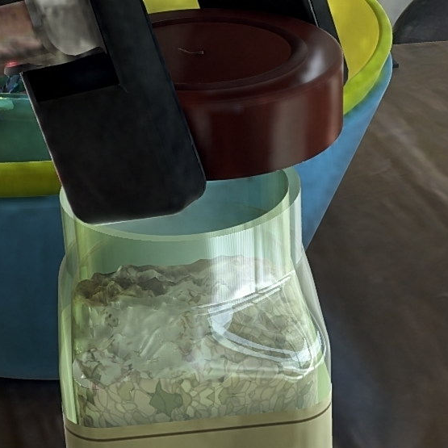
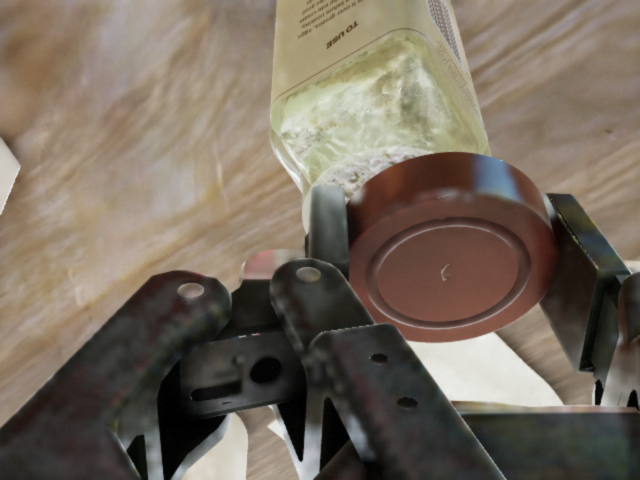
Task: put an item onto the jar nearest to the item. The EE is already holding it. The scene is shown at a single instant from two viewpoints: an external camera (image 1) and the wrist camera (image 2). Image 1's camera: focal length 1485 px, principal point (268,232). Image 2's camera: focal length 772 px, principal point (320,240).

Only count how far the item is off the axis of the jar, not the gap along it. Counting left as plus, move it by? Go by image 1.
4.5 mm
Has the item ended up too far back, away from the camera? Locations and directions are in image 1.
Yes
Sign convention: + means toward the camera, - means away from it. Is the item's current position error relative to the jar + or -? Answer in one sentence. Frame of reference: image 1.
The error is -.
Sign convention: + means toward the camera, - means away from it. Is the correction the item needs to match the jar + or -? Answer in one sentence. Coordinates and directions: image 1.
The correction is +.
